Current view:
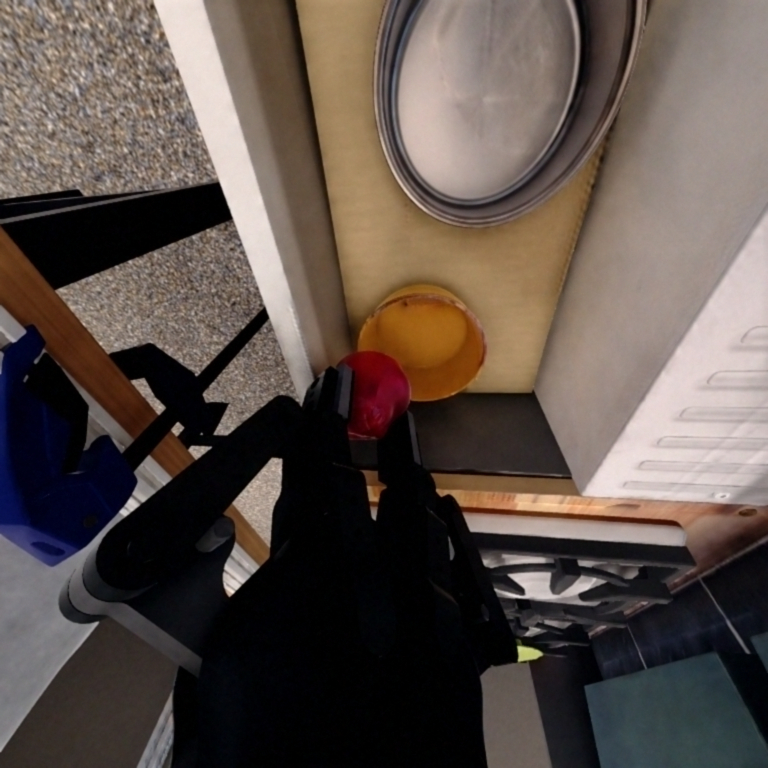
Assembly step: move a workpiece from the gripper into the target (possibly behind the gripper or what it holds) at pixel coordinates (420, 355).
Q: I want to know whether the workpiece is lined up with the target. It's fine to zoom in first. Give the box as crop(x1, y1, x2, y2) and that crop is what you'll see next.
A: crop(160, 160, 530, 530)
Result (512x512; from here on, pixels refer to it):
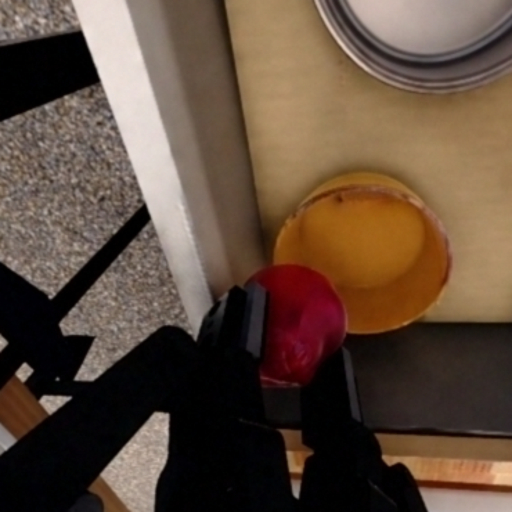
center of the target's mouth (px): [360, 270]
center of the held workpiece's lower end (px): [291, 306]
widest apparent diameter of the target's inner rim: 171 px
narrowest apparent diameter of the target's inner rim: 141 px
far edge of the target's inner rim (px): [349, 331]
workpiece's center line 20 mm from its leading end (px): [283, 335]
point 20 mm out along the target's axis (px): [360, 296]
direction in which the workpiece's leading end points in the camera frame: [0.11, -0.57, 0.82]
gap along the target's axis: 27.0 mm
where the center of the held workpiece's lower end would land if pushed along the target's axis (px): [299, 270]
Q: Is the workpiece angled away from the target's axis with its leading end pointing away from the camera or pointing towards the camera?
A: away
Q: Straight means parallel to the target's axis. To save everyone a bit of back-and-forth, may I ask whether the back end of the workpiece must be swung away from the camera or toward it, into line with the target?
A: Away
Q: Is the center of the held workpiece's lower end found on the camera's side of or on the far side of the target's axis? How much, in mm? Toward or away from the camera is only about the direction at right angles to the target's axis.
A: 4.2 mm to the far side
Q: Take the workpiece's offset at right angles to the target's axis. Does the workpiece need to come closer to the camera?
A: Yes.
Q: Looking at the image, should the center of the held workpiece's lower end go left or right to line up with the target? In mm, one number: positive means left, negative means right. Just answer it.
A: -28.8
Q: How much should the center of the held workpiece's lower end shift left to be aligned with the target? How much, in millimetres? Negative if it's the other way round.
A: -28.8
